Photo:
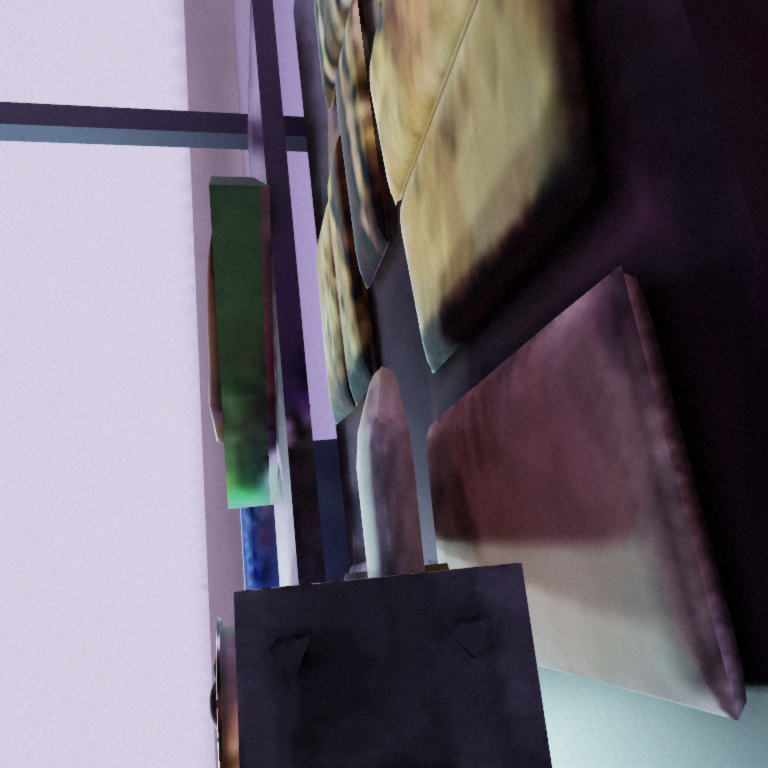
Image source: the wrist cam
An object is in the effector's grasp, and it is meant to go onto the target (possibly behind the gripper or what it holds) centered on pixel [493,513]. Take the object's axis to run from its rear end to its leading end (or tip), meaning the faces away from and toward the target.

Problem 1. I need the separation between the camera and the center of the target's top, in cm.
21.8 cm
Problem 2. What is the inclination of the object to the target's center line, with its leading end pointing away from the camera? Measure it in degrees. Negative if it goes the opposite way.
-15
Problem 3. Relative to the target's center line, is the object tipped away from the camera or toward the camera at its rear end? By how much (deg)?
Away, 15 deg
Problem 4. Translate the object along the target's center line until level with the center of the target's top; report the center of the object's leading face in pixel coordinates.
(484, 512)
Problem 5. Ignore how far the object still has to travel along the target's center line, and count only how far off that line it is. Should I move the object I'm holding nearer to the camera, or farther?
I should move it nearer.
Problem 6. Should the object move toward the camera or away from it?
toward
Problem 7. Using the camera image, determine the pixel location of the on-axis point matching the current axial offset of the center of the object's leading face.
(422, 521)
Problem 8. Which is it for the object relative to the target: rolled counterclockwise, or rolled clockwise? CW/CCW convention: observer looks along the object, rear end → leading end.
Clockwise
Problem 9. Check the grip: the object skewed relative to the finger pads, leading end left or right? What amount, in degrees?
Right, 90 deg
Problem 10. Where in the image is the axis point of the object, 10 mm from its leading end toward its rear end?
(385, 523)
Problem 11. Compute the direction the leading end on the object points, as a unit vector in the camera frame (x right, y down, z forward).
[0.99, -0.10, -0.01]
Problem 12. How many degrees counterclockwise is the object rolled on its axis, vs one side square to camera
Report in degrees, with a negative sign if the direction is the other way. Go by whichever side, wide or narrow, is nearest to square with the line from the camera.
-18
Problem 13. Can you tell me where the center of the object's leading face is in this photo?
(415, 520)
